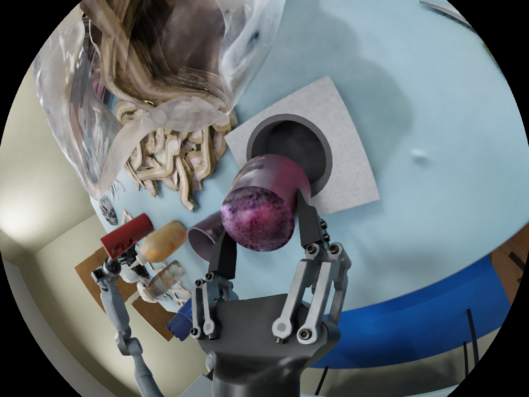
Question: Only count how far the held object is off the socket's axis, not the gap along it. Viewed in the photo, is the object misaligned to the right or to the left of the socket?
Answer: Left
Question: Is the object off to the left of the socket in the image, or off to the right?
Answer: It's off to the left.
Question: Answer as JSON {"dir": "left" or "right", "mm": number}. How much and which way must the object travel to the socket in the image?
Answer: {"dir": "right", "mm": 8.8}
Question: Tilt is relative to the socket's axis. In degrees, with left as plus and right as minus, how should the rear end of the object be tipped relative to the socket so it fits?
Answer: +12°
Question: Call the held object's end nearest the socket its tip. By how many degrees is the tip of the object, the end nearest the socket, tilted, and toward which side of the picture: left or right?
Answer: 12° to the left
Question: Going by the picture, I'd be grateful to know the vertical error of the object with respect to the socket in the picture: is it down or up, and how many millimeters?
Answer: Down, 32.6 mm
